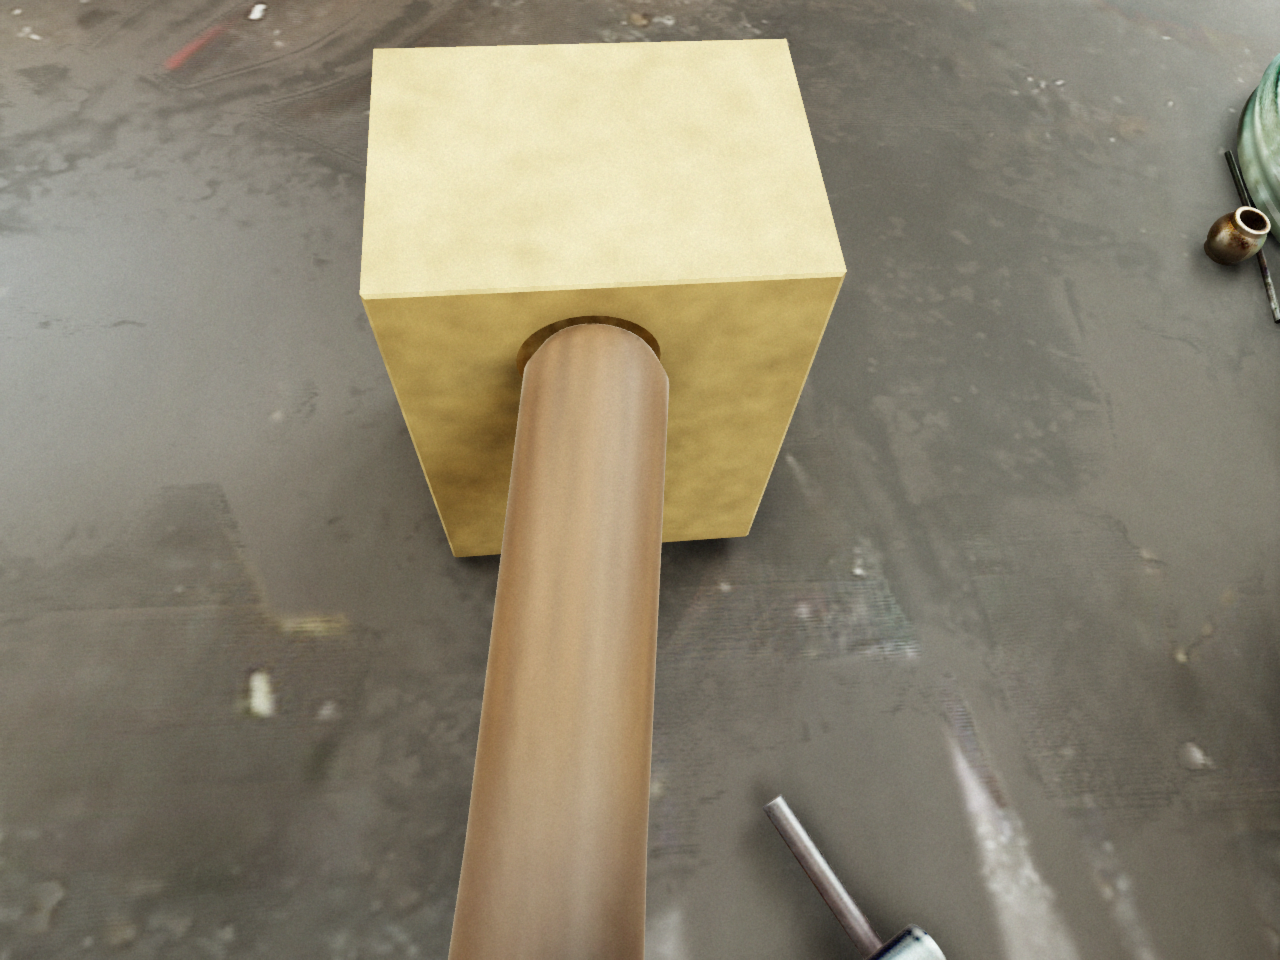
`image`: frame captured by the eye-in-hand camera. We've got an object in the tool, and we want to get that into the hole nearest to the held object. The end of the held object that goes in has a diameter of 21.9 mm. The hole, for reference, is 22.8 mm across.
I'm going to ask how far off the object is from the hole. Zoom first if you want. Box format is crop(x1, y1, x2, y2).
crop(300, 140, 940, 780)
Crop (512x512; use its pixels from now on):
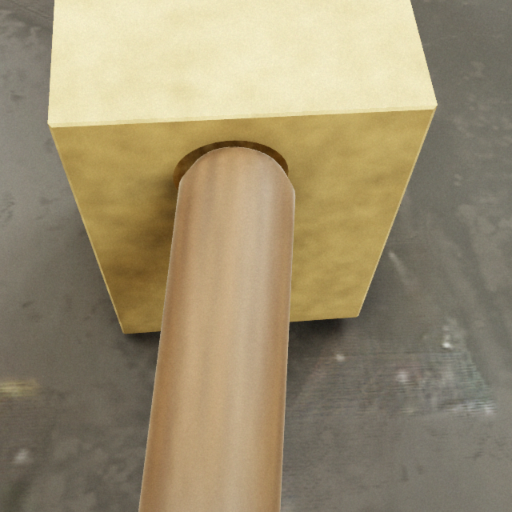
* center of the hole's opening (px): (231, 176)
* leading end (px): (239, 173)
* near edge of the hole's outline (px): (227, 140)
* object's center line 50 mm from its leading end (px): (216, 429)
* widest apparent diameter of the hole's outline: 116 px
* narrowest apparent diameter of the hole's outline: 67 px
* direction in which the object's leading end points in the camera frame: [0.05, -0.88, 0.48]
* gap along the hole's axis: 2.1 mm
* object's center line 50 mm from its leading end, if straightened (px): (263, 429)
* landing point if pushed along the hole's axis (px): (238, 164)
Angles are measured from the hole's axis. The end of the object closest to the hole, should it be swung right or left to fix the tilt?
It should be swung left.
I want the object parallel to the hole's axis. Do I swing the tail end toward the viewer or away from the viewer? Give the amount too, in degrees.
away, 1°
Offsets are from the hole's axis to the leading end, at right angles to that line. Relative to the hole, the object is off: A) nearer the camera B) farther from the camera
A
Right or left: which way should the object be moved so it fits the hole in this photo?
left
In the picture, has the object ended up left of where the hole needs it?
No
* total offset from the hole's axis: 4.2 mm
